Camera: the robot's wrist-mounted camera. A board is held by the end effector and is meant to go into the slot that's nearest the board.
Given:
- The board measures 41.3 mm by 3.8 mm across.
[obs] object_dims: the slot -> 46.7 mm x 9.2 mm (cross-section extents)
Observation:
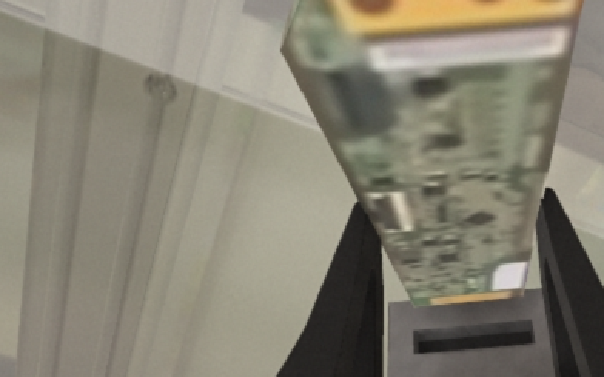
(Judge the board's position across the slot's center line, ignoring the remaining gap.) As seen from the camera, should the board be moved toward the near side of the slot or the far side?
near

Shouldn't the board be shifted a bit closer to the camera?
Yes

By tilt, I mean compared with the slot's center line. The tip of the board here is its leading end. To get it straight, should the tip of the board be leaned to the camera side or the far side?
Lean it 8° to the camera side.
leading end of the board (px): [468, 296]
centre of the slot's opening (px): [473, 336]
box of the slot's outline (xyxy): [413, 319, 535, 354]
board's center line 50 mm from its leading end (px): [461, 255]
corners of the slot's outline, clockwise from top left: [413, 330], [531, 319], [535, 343], [413, 354]
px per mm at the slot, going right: 2.6
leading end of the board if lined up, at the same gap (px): [471, 325]
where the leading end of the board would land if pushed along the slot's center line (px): [469, 309]
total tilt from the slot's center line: 8 degrees
